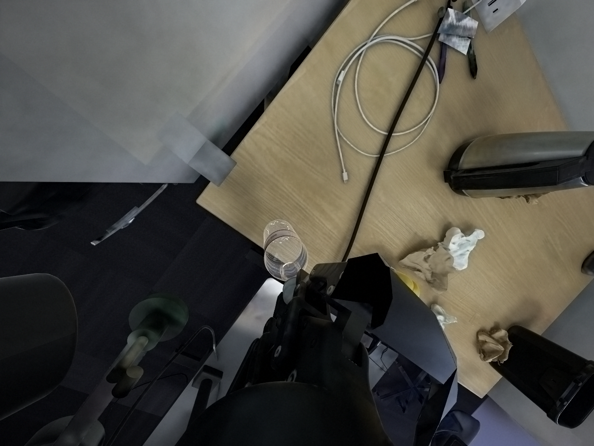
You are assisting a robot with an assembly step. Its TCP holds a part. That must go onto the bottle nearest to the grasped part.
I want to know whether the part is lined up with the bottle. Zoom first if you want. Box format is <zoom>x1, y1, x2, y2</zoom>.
<zoom>240, 250, 340, 350</zoom>
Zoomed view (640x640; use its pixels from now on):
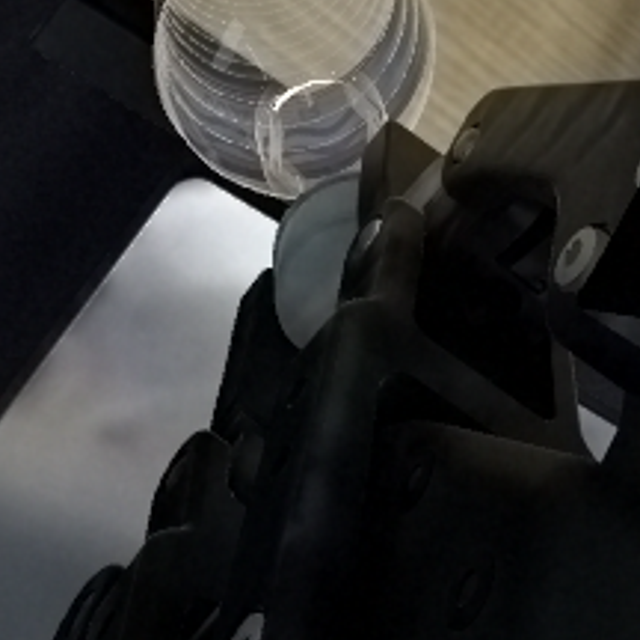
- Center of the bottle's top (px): [329, 153]
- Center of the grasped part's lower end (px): [365, 255]
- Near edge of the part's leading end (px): [340, 171]
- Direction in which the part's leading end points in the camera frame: [0.01, -0.15, 0.99]
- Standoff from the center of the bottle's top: 33.2 mm
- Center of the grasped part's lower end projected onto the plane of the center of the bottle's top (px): [332, 154]
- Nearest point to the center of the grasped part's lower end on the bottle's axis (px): [361, 254]

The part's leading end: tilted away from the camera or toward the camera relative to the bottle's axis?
Away

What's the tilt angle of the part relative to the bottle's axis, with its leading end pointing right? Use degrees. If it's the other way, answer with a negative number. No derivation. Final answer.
10

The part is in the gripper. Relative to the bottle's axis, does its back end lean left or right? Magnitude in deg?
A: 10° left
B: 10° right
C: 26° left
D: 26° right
A
